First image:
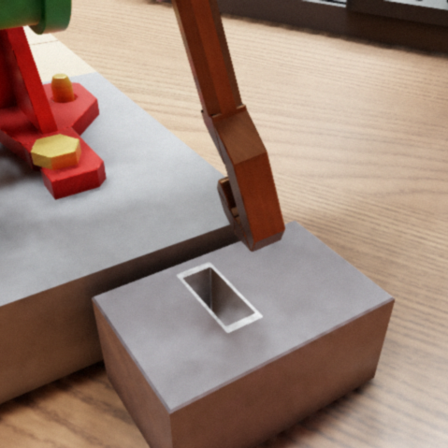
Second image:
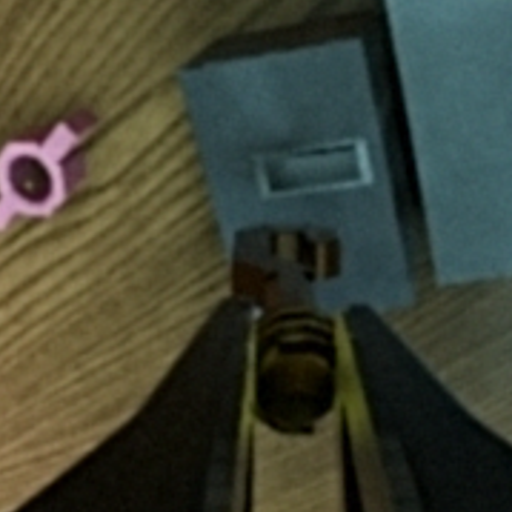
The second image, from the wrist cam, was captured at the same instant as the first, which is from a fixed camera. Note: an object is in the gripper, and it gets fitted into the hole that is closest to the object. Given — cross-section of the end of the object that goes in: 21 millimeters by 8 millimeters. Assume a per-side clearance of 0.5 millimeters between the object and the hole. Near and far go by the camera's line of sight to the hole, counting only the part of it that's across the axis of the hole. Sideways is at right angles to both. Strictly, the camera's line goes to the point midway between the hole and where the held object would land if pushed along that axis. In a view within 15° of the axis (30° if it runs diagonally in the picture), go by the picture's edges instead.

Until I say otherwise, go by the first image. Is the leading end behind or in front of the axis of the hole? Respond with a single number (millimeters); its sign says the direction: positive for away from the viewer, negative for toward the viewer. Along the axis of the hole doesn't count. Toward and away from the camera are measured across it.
+1
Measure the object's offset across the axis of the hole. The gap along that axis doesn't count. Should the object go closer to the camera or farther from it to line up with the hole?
Closer
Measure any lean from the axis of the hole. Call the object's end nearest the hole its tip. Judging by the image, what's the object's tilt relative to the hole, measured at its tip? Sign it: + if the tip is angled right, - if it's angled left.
15°
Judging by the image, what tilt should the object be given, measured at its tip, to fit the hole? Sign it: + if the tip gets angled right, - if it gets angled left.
-15°
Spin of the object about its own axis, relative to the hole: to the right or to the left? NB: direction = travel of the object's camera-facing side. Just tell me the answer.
left
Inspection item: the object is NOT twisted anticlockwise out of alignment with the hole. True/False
True
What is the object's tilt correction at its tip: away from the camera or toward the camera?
The tip needs 7° away from the camera.
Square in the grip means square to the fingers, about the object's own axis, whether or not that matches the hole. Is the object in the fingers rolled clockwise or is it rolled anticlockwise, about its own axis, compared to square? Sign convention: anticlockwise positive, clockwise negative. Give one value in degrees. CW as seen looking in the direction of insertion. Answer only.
0
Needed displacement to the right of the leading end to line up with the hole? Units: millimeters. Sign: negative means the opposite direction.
-10
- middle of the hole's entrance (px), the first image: (217, 294)
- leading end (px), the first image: (257, 237)
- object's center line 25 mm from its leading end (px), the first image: (232, 142)
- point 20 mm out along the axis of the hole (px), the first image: (217, 233)
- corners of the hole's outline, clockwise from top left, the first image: (182, 278), (210, 266), (255, 313), (225, 326)
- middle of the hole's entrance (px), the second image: (311, 169)
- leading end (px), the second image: (286, 242)
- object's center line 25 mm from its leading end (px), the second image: (289, 279)
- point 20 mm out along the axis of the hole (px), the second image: (295, 205)
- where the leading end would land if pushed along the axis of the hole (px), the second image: (301, 206)
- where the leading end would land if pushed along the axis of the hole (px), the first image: (255, 292)
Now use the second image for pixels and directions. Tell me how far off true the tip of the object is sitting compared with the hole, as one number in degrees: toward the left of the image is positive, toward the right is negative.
7°
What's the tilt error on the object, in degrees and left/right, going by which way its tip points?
7° left
